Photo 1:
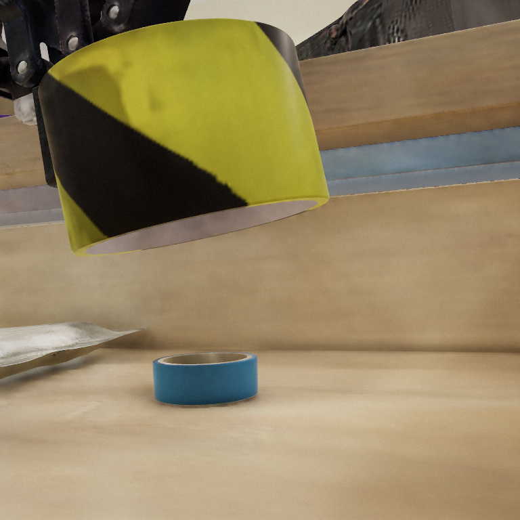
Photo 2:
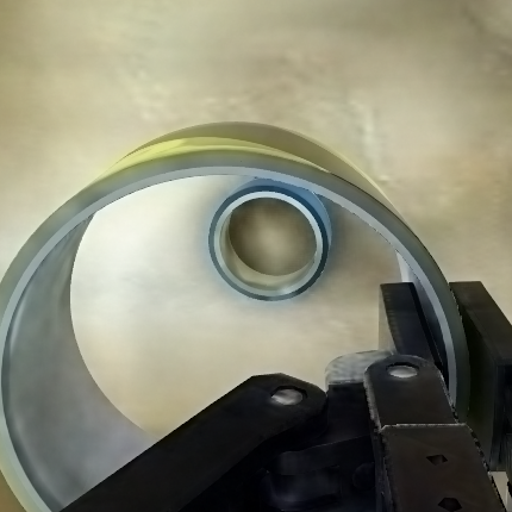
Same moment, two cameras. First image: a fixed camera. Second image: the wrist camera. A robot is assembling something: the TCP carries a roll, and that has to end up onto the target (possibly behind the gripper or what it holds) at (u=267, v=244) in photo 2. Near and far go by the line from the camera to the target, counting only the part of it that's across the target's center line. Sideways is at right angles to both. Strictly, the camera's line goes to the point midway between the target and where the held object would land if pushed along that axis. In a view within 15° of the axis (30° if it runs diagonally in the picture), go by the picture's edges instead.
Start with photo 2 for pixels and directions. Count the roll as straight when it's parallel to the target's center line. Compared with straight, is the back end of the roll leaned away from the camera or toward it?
Toward the camera
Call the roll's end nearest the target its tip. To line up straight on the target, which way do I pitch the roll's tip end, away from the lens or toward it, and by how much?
Toward the lens, 8°
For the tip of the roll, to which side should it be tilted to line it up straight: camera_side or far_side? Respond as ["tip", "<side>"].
["tip", "camera_side"]
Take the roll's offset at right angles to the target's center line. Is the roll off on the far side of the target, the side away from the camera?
Yes
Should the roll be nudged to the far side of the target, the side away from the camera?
No
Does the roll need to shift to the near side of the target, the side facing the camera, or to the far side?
near
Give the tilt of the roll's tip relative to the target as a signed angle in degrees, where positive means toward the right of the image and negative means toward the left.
-6°
